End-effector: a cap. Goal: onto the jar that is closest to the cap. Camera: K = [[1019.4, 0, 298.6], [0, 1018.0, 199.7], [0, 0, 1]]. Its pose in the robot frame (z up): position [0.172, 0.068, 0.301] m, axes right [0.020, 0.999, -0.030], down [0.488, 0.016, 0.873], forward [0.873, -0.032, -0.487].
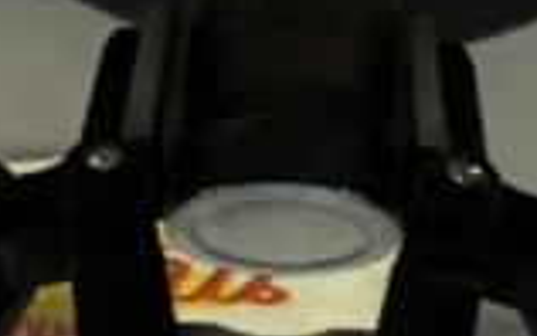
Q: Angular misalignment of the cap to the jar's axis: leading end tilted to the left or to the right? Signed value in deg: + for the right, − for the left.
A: 0
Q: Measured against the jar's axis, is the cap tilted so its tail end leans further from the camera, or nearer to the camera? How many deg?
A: further, 6°
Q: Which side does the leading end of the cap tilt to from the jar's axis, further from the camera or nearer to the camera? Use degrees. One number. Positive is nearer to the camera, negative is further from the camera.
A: 6
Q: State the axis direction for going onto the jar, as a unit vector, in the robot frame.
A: [0.00, 0.00, -1.00]
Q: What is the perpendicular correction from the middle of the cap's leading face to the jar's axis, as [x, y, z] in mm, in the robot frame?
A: [2.3, 0.6, 0.0]
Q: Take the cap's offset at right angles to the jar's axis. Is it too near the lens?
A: Yes
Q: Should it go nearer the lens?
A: No
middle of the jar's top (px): (290, 142)
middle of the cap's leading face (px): (284, 169)
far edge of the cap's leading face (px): (283, 213)
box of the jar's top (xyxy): [178, 77, 400, 198]
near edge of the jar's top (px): (293, 76)
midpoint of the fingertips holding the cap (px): (290, 36)
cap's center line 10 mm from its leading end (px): (283, 221)
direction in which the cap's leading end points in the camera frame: [0.02, -0.92, 0.40]
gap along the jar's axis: 6.9 mm
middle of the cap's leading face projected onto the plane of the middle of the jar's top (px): (286, 136)
